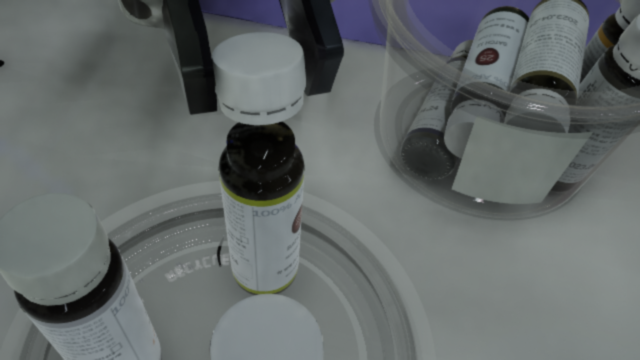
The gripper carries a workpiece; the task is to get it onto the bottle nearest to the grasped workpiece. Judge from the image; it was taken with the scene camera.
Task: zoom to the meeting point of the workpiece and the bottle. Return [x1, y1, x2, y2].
[170, 0, 350, 180]
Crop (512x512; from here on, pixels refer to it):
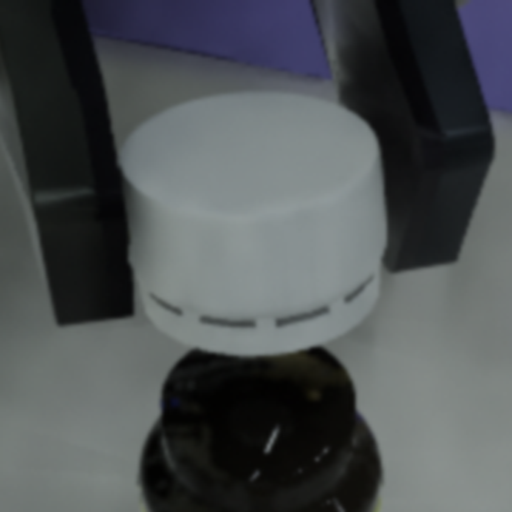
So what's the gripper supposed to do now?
Swing the workpiece's top 2.9° right and 10.0° toward the camera, pivoting on its lower end. Shift the workpiece 1 mm left. Then push it straight on.
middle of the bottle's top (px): (258, 398)
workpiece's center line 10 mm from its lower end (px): (252, 185)
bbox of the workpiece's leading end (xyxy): [141, 227, 379, 357]
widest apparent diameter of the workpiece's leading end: 238 px
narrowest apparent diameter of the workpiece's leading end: 130 px
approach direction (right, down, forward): [-0.07, 0.63, 0.78]
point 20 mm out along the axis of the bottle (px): (253, 234)
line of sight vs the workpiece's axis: 57.3°
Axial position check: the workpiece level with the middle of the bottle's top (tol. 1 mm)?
no
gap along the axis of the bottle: 14 mm
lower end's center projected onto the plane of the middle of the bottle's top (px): (264, 395)
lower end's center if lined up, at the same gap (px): (255, 291)
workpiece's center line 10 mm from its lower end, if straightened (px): (259, 197)
